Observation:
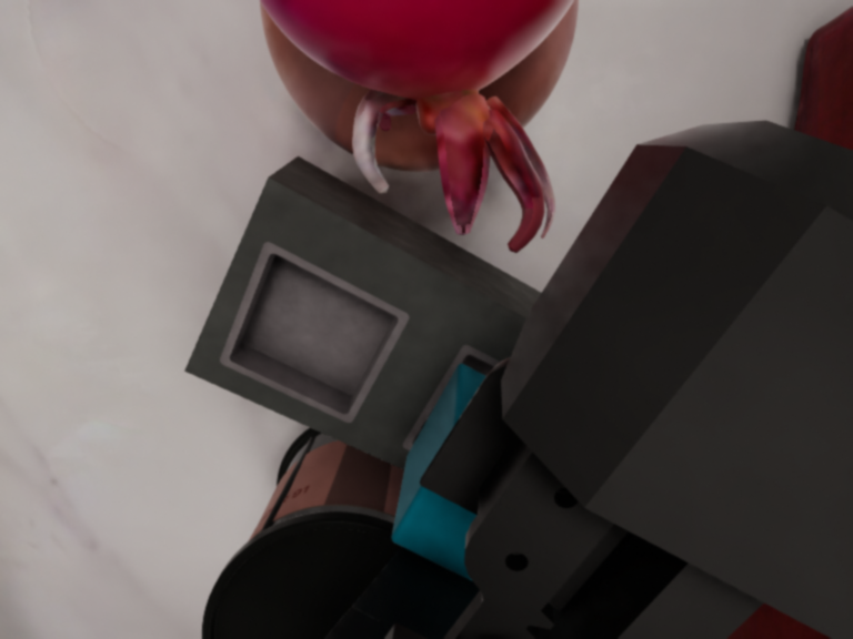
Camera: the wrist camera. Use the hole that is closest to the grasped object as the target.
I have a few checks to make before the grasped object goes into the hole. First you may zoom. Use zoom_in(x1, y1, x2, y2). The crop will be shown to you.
zoom_in(280, 160, 640, 520)
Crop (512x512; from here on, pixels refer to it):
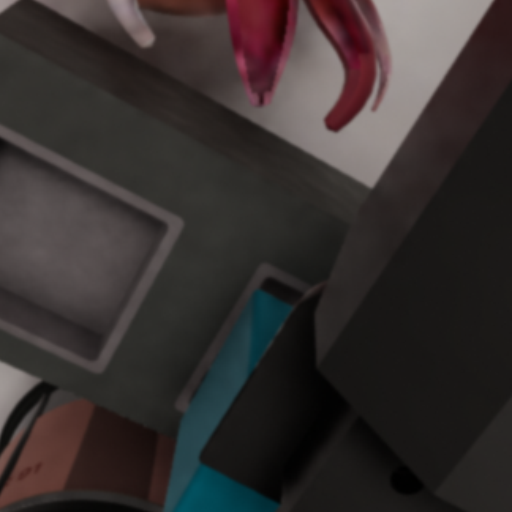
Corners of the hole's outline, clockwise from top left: (268, 275), (428, 357), (330, 471), (179, 402)
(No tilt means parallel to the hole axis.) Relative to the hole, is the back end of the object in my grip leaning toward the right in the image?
No
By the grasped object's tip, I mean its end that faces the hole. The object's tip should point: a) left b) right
a
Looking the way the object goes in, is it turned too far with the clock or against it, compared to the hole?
Against it
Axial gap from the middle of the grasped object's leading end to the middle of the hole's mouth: 9.1 mm
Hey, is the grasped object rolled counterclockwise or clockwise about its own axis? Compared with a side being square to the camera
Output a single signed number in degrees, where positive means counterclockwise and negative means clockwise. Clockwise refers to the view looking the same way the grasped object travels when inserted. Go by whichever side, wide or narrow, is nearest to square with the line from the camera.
-33
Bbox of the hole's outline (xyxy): [179, 275, 428, 471]
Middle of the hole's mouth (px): (301, 380)
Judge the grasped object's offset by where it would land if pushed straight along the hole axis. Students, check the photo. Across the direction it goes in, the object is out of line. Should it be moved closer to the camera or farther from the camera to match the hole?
Farther
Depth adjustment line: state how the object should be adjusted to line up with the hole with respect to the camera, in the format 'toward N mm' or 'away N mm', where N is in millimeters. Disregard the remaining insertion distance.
away 2.5 mm
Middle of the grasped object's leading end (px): (295, 397)
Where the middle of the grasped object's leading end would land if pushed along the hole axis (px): (292, 373)
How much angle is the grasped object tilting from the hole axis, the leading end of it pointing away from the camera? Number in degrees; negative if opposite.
6
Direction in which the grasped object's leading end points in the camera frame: [0.09, -0.36, 0.93]
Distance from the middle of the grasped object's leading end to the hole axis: 3.2 mm
